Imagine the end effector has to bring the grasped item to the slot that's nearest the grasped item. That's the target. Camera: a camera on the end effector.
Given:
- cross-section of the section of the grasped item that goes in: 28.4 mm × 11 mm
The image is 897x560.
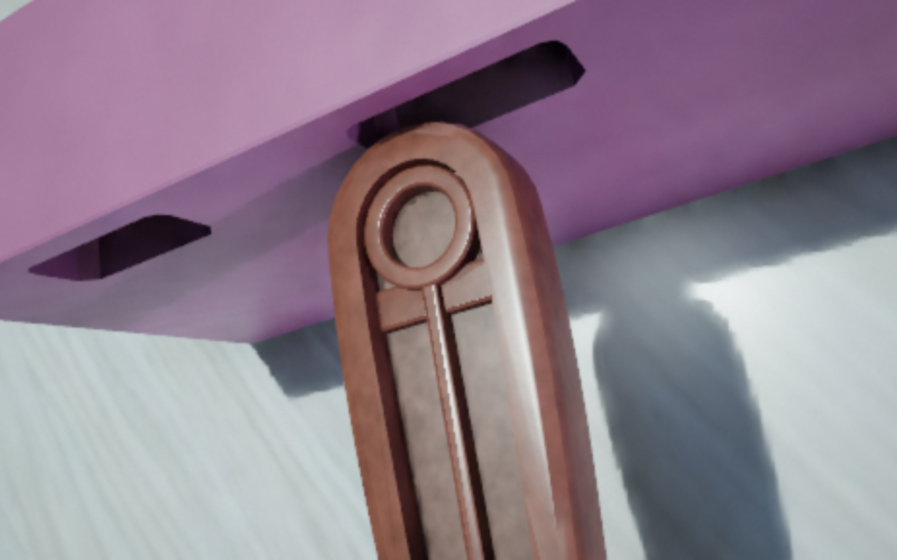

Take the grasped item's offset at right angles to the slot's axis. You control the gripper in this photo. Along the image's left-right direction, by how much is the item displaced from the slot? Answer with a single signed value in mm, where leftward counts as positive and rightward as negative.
+7.1 mm
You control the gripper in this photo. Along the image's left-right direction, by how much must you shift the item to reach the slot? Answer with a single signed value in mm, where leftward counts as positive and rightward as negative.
-7.1 mm
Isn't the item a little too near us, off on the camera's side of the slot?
No
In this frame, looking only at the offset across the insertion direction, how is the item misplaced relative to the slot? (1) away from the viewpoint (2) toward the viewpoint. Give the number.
1
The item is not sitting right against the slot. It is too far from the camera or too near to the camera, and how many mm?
Too far from the camera, by 5.4 mm.
